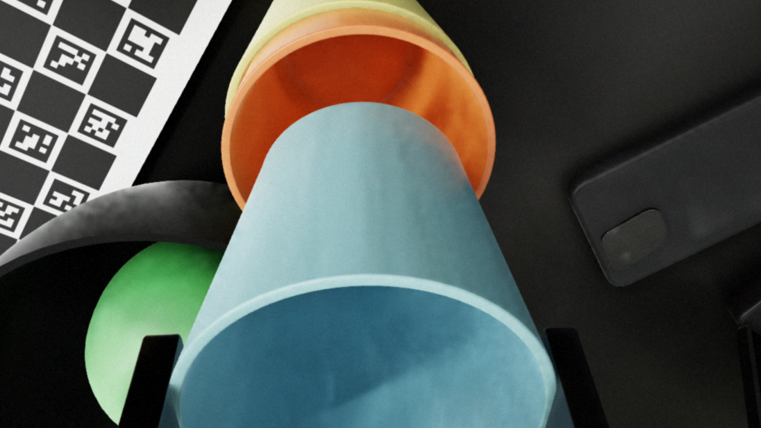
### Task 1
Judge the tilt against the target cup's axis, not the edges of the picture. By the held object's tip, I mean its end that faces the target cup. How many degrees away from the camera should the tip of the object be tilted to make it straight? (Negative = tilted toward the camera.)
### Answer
2°
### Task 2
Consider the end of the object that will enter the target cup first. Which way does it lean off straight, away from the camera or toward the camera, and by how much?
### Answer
Toward the camera, 2°
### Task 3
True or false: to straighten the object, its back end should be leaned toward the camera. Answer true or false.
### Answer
true
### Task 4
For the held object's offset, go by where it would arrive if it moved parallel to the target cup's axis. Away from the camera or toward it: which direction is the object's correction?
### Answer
Toward the camera.
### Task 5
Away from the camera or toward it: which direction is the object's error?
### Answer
Away from the camera.
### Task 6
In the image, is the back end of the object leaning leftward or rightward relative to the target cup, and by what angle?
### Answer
Leftward, 4°
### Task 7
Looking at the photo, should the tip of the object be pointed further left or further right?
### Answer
It should be pointed further left.
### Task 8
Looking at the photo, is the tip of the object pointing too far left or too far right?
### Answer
It's pointing too far right.
